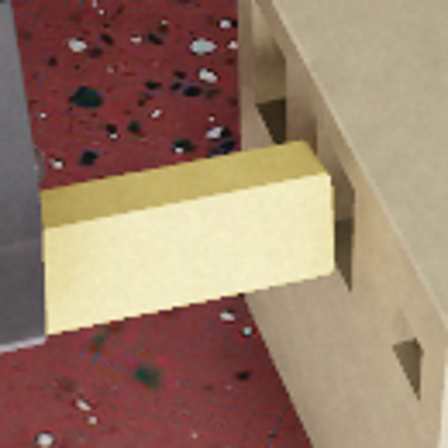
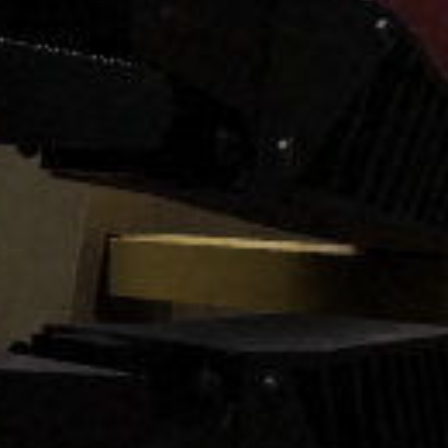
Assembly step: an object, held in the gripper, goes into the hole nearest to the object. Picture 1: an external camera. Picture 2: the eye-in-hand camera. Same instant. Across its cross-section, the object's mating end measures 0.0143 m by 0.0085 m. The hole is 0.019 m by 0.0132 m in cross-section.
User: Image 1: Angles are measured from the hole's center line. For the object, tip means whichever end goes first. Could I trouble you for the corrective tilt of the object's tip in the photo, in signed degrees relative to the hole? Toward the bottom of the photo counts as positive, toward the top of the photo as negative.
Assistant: -2°
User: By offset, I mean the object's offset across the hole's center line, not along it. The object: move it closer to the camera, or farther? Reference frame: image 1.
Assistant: Farther
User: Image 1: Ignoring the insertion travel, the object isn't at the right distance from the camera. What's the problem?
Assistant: It's too close to the camera.
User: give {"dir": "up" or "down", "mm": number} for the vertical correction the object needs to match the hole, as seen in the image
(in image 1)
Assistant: {"dir": "down", "mm": 0.7}
